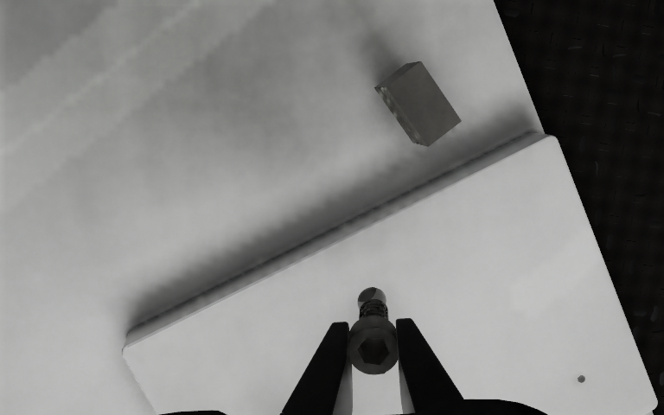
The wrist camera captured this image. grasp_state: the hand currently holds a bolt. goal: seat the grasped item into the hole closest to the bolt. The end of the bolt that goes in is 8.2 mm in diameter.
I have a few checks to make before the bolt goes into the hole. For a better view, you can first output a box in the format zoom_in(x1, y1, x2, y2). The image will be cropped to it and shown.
zoom_in(310, 220, 440, 350)
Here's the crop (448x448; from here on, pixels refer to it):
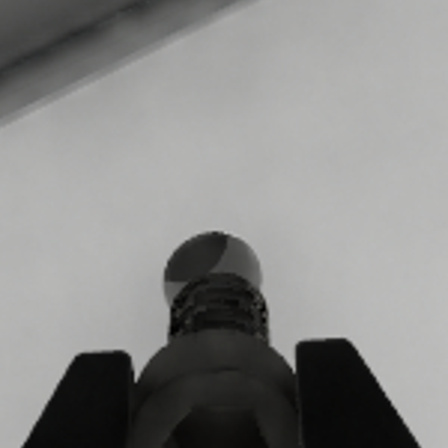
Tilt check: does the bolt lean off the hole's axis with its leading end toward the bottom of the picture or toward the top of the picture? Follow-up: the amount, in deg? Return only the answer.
Up, 1.2°
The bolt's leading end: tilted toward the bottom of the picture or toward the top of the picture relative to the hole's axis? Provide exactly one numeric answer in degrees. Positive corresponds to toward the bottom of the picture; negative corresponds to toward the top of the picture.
-1.2
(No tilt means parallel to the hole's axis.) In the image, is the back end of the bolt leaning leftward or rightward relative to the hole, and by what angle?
Leftward, 12.7°
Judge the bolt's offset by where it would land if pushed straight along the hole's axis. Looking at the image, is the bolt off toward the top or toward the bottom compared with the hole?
It's off toward the top of the image.
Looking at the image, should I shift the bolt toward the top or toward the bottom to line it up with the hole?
Shift it toward the bottom of the image.
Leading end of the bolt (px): (219, 317)
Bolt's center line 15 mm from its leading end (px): (218, 383)
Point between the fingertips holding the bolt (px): (199, 395)
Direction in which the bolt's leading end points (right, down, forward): [0.06, -0.18, 0.98]
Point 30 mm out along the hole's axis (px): (294, 393)
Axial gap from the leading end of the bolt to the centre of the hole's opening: 19 mm
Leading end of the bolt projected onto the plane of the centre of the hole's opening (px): (173, 251)
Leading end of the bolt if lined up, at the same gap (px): (262, 349)
